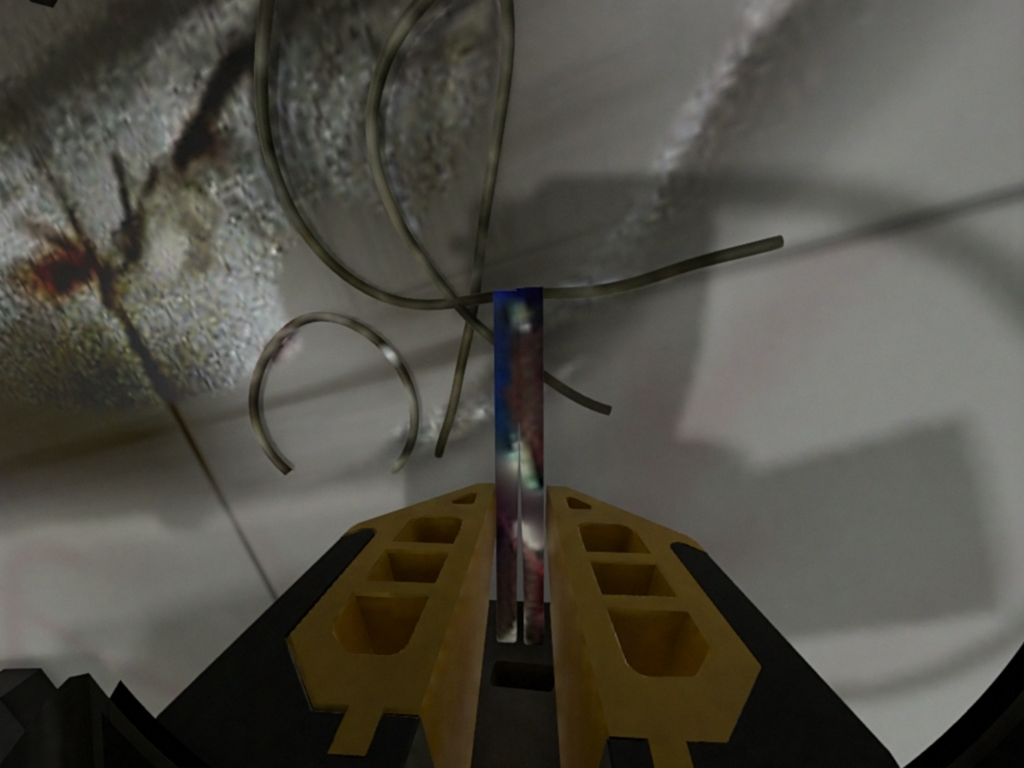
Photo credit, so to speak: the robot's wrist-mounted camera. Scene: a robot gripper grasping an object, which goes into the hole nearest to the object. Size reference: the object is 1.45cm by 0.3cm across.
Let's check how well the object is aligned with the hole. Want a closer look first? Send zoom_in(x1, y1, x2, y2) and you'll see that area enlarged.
zoom_in(400, 490, 650, 740)
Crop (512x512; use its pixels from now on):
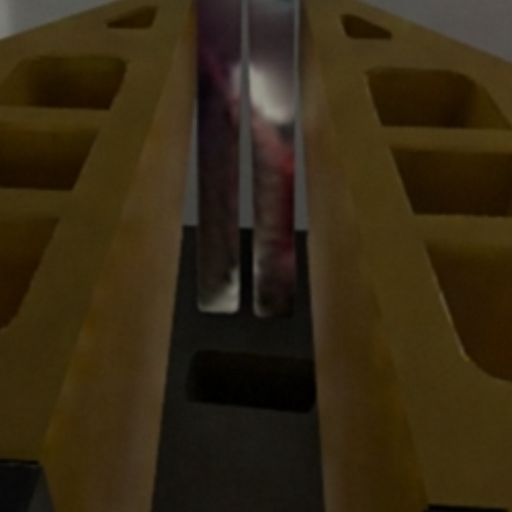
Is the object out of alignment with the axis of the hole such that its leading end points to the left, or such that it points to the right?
left
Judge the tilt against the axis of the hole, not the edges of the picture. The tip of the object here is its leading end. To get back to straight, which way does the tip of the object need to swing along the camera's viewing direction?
Toward the camera
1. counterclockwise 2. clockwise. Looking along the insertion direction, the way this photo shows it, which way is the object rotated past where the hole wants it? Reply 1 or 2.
1
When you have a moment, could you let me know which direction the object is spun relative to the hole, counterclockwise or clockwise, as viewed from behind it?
Counterclockwise
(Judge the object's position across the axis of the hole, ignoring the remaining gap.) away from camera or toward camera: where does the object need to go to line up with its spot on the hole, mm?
toward camera, 8 mm
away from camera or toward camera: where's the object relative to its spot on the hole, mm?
away from camera, 8 mm
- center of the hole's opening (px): [250, 379]
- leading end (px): [246, 307]
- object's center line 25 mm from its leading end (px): [245, 174]
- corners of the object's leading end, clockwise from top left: [199, 295], [294, 299], [295, 318], [197, 315]
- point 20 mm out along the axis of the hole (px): [228, 269]
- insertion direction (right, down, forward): [0.16, 0.95, 0.26]
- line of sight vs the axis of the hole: 36°
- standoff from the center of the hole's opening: 3 mm
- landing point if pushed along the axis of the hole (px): [250, 324]
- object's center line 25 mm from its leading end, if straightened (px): [220, 171]
